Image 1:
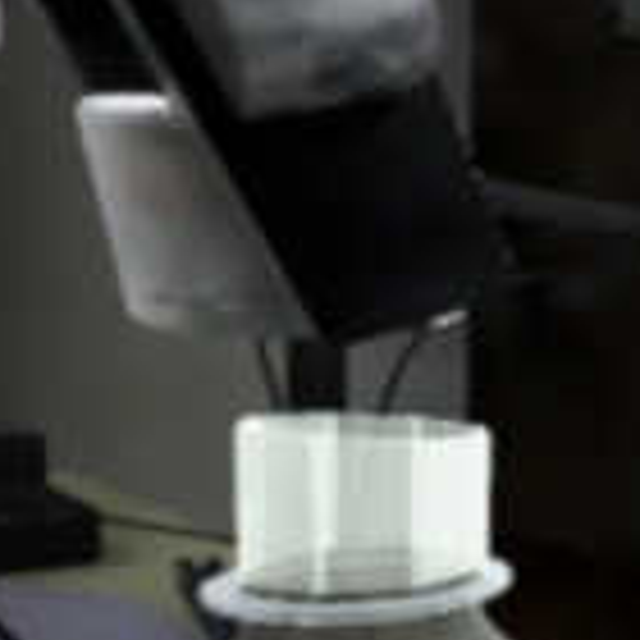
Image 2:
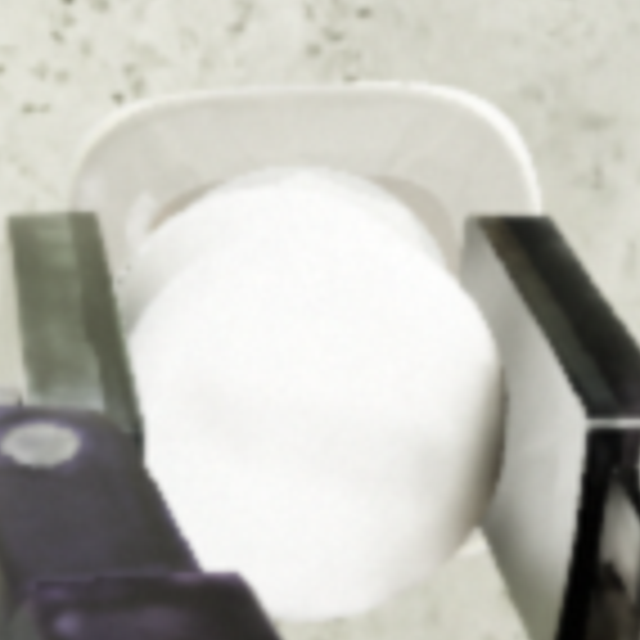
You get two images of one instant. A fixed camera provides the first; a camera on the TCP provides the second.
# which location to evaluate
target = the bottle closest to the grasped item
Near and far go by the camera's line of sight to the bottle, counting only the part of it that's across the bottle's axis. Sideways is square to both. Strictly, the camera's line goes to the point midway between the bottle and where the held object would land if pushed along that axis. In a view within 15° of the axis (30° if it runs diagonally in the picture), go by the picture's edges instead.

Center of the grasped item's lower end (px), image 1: (314, 310)
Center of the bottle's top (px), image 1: (373, 426)
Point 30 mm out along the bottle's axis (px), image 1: (373, 186)
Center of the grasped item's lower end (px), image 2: (272, 370)
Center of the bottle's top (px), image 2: (309, 316)
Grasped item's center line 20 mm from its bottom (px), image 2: (309, 418)
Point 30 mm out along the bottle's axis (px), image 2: (314, 308)
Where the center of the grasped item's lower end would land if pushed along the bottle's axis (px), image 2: (273, 369)
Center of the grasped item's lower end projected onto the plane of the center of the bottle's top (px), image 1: (314, 422)
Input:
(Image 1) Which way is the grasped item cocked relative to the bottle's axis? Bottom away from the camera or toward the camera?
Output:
Away
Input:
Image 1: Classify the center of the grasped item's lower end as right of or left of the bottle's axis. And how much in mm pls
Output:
Left, 6 mm
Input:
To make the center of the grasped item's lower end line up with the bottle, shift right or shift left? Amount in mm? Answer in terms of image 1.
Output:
Right, 6 mm
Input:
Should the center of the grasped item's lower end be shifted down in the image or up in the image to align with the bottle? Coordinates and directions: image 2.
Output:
Up
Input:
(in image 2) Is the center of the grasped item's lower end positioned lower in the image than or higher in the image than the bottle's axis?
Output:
Lower
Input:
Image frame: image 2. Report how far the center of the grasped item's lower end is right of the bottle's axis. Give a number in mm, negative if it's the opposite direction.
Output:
-3
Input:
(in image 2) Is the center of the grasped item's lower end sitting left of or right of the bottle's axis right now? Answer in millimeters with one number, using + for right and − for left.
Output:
-3
